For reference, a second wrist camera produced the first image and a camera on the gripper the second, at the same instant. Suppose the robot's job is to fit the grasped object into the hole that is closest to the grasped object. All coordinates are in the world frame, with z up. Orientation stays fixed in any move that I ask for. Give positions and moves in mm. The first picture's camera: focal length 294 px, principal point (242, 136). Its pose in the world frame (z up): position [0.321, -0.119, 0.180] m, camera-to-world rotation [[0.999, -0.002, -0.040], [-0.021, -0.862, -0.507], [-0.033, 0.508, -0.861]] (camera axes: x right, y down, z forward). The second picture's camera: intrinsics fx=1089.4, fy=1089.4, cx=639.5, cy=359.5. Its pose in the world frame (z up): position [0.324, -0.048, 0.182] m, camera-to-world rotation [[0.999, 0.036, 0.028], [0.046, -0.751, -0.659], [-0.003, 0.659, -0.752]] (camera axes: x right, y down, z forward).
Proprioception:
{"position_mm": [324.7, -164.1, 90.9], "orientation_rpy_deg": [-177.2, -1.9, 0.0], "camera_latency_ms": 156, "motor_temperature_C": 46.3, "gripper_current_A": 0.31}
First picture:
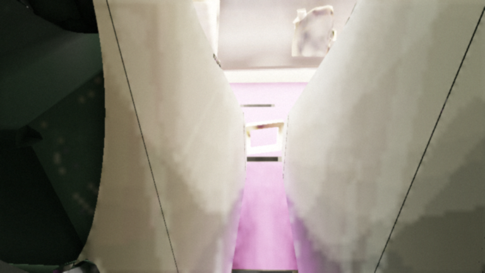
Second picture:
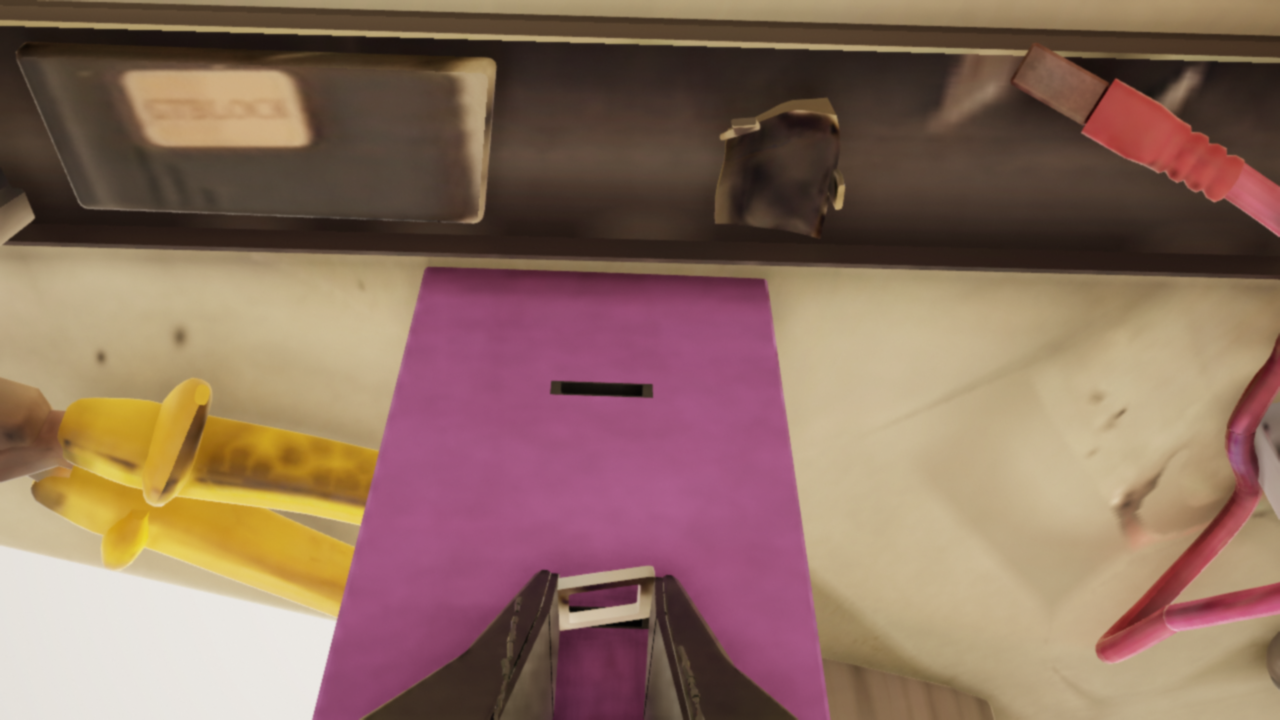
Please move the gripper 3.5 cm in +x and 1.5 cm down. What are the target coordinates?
[359.7, -164.1, 75.9]
